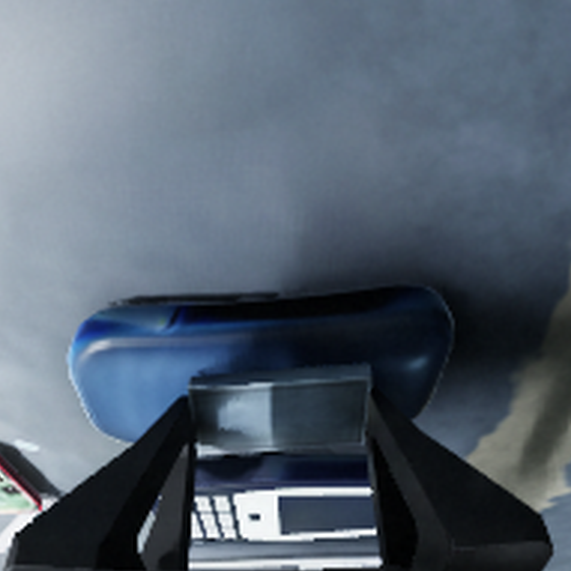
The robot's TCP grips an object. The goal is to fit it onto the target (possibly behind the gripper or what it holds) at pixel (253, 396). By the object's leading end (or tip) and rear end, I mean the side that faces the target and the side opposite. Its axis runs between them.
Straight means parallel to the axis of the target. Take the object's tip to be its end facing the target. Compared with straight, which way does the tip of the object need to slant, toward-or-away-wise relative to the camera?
Toward the camera
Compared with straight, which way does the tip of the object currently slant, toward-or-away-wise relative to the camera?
Away from the camera
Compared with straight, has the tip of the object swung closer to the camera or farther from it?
farther
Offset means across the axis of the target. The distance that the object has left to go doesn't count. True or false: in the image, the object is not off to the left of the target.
True
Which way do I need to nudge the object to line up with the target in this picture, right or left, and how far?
Left, 7.2 mm
